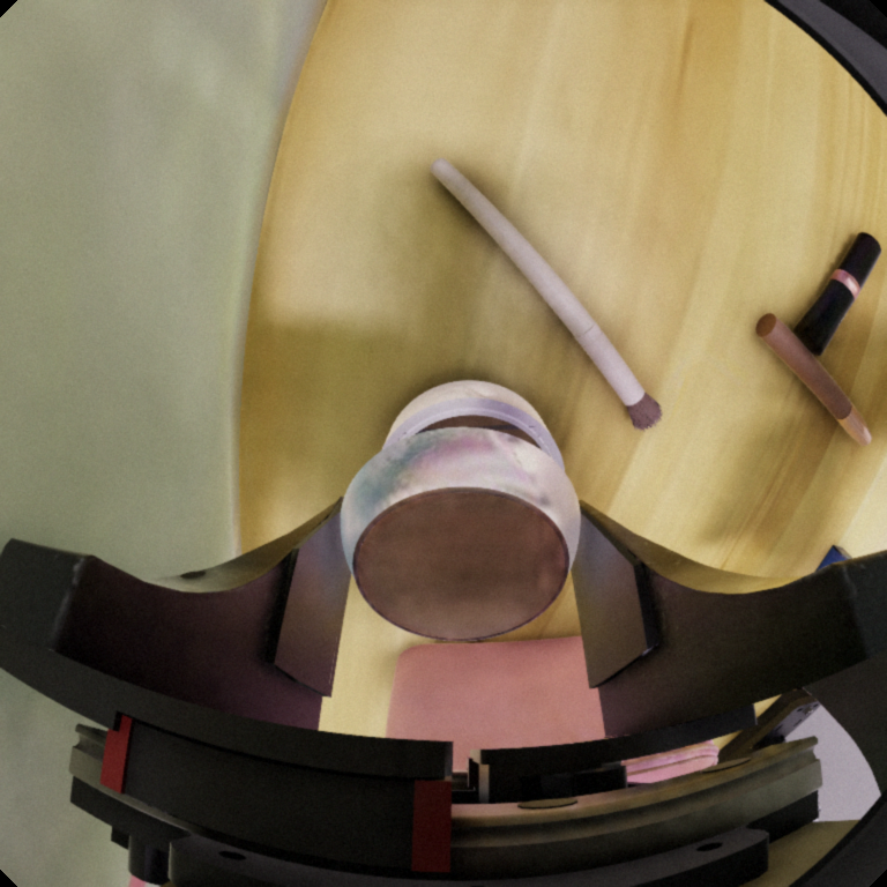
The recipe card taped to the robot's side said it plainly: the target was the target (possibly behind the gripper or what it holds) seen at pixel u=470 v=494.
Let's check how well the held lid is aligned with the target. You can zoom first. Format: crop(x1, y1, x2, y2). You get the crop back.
crop(300, 380, 650, 730)
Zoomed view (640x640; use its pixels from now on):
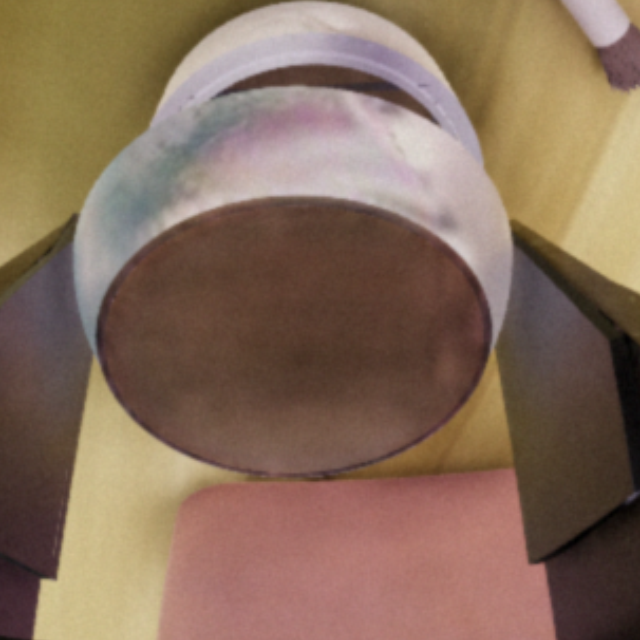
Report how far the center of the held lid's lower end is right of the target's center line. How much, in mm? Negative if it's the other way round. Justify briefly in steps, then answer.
Leading end at [292, 288], target at [311, 209]
Gap along the axis ≈ 34.1 mm
Pushed straight on, it lands at [291, 189]
Its miss has a component of 18.9 px left
Scale that way ≈ 4.79 px/mm
Offset = 18.9 / 4.79 = 3.9 mm
Answer: -3.9
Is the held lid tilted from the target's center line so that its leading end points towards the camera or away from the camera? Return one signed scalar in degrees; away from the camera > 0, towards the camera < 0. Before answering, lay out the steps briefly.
If it were straight, the held lid would be seen about 37° from end-on
It's seen about 40° from end-on
Its tail end leans 40 - 37 = 3° away from the camera, so its leading end points towards the camera
Answer: -3
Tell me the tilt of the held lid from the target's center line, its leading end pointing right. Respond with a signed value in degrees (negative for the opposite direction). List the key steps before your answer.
Leading end at [292, 288]
10 mm back along its center line: [293, 328]
If it were straight, that would be at [293, 325]
The difference has a component of 0.3 px right
At about 6.28 px/mm, that's 0.3 / 6.28 = 0.0 mm
Its tail end leans asin(0.0 / 10) = 0° that way
Answer: 0
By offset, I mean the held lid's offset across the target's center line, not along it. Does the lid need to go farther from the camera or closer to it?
Farther from the camera, by 5.0 mm.
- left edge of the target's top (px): [149, 213]
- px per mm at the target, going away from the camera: 4.1
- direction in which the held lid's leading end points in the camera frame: [0.02, -0.47, 0.88]
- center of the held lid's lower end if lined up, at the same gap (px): [316, 310]
